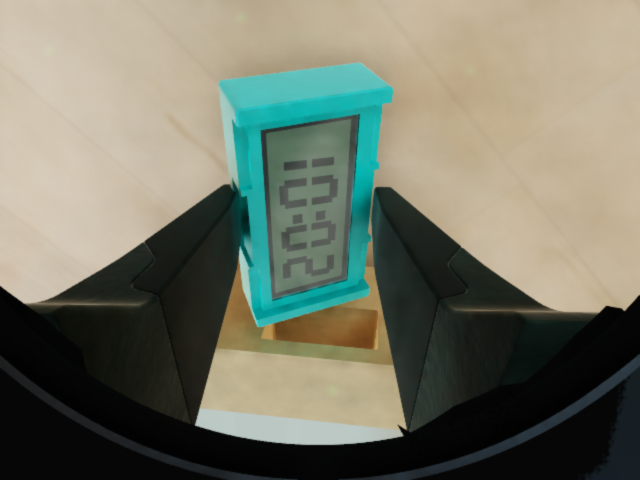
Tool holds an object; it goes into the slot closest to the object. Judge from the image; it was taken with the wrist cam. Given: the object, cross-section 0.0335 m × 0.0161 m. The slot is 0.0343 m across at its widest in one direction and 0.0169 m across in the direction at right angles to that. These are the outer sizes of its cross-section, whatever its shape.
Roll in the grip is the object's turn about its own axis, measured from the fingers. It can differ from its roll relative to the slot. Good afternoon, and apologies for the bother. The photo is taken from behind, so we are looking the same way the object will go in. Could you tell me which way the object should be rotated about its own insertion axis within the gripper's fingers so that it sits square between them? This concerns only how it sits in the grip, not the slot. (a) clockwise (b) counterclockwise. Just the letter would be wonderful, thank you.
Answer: a
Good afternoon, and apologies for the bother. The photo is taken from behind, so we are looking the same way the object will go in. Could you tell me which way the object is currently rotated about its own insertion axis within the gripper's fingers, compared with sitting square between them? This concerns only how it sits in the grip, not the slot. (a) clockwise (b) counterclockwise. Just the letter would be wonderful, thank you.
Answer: b
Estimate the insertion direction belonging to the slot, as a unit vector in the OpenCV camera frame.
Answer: [-0.02, 0.83, 0.56]
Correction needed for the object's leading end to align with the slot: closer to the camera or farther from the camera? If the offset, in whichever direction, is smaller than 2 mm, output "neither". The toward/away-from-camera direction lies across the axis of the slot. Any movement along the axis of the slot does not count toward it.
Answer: neither
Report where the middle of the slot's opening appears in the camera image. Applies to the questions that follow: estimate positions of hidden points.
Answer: (321, 323)
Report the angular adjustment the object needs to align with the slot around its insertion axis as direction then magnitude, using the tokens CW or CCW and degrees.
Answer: CW 28
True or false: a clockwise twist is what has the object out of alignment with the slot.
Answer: False
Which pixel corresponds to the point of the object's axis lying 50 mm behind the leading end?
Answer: (304, 136)
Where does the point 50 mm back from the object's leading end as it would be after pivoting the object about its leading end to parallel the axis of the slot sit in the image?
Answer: (305, 127)
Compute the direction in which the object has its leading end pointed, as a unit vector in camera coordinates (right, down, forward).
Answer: [-0.02, 0.77, 0.64]
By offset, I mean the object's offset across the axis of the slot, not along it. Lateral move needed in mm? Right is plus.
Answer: 5.0 mm
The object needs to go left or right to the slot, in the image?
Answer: Right
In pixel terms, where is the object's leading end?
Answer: (305, 292)
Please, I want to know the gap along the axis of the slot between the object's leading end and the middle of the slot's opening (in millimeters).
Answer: 12.8 mm
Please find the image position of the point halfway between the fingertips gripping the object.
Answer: (307, 206)
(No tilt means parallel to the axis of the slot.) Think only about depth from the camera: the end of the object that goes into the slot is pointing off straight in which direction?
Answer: Away from the camera
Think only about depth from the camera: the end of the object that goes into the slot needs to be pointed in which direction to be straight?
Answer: Toward the camera
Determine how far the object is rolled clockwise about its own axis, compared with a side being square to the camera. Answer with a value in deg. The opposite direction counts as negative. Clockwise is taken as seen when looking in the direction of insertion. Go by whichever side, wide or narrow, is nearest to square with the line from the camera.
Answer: -20
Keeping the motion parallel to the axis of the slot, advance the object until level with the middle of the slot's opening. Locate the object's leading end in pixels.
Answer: (305, 324)
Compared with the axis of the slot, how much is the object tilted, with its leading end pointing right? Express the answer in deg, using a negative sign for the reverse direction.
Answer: 0
